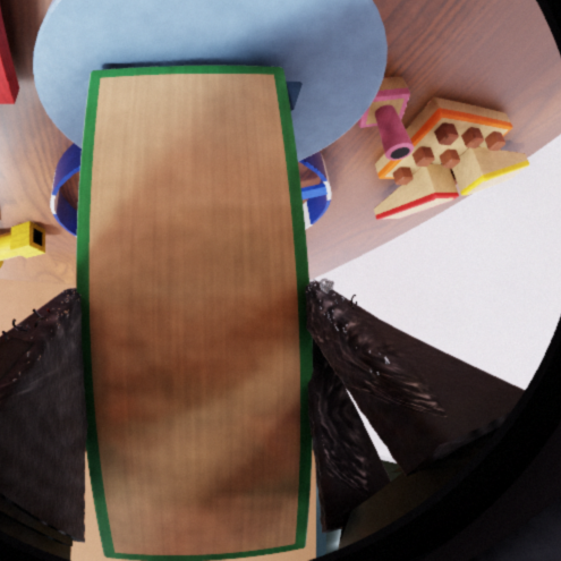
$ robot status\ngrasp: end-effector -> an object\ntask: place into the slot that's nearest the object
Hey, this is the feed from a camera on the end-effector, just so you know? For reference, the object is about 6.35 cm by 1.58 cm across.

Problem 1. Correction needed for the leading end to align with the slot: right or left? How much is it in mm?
Right, 9 mm
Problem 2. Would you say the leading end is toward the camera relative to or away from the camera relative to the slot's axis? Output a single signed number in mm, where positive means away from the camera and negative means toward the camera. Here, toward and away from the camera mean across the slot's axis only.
-14
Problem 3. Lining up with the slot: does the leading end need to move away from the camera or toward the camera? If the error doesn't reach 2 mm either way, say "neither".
Away
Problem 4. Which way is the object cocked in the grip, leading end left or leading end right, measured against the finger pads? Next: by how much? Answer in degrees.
0 degrees
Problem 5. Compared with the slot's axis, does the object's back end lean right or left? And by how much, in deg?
Left, 1 degree
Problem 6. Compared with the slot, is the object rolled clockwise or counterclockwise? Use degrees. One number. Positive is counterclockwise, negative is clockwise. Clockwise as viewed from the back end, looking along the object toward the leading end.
-1
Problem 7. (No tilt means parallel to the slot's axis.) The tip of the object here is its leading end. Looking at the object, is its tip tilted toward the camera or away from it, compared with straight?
toward
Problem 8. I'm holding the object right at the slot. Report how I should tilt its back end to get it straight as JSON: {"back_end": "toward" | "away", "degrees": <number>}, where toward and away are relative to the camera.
{"back_end": "toward", "degrees": 11}
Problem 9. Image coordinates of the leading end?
(187, 77)
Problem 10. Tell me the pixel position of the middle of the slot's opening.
(213, 97)
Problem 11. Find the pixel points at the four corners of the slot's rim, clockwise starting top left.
(123, 85), (303, 81), (293, 111), (130, 115)
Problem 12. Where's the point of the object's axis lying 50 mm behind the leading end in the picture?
(190, 224)
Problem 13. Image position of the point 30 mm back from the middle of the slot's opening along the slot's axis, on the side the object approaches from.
(219, 165)
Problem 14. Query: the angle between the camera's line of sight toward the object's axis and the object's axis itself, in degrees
56 degrees
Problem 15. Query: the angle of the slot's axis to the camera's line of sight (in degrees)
48 degrees
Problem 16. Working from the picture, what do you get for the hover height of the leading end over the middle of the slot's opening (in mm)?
3 mm
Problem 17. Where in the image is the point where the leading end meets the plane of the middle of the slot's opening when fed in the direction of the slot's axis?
(186, 72)
